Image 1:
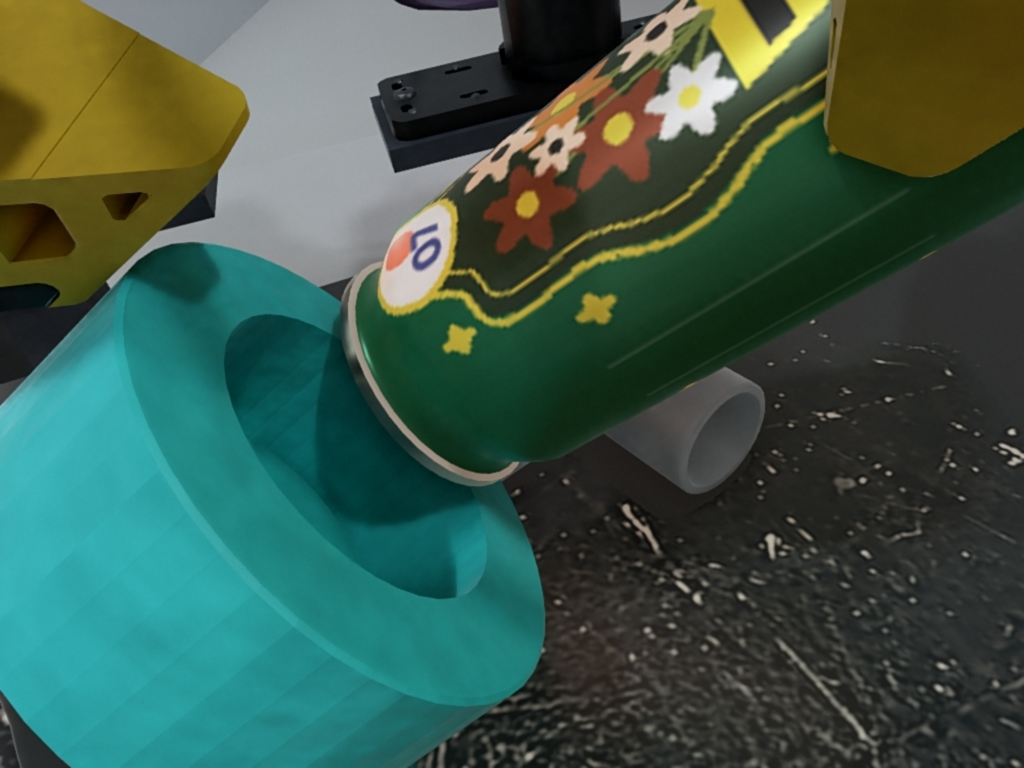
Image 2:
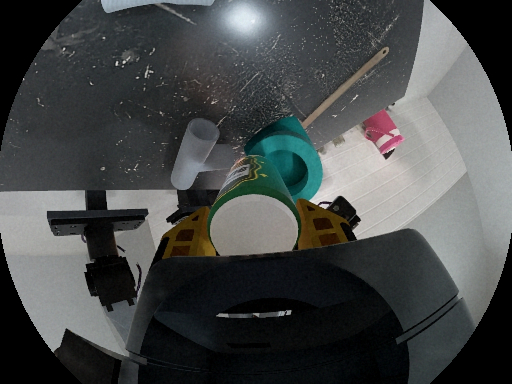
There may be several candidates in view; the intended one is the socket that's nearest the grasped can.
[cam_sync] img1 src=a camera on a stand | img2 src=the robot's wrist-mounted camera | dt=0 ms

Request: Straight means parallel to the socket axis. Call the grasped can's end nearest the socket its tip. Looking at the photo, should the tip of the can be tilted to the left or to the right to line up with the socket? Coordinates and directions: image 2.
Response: To the right.

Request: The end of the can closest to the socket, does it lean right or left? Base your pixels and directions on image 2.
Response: It leans left.

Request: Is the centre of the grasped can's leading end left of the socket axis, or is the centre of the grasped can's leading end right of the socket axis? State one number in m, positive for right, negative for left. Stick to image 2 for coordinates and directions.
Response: -0.0302

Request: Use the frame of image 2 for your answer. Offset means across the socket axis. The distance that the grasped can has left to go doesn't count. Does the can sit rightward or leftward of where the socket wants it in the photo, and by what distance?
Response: Leftward, 30.2 mm

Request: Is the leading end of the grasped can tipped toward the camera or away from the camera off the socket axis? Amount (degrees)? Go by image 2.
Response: 10° away

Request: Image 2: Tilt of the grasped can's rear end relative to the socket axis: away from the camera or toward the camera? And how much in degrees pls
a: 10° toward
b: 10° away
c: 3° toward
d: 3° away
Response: a

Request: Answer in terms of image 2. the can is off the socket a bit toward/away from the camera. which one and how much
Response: away, 13.8 mm
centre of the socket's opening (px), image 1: (369, 447)
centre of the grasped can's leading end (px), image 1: (436, 373)
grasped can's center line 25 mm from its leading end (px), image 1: (525, 313)
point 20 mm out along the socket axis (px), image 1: (452, 376)
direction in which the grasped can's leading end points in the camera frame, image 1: [-0.75, 0.47, 0.46]
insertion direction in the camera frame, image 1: [-0.74, 0.62, 0.25]
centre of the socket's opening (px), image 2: (282, 174)
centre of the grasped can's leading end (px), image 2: (254, 177)
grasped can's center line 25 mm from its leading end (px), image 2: (254, 183)
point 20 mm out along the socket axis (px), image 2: (281, 181)
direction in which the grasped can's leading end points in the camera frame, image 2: [-0.01, -0.36, 0.93]
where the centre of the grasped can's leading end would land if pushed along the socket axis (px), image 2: (255, 174)
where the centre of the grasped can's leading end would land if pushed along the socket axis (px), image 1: (412, 393)

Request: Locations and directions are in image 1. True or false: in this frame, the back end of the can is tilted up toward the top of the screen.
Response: False

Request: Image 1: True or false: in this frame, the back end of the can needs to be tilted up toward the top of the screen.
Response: True

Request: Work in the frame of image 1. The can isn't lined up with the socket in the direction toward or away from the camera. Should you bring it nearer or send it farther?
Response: Nearer

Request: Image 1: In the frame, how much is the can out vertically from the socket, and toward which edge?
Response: 2.4 mm, toward the top edge
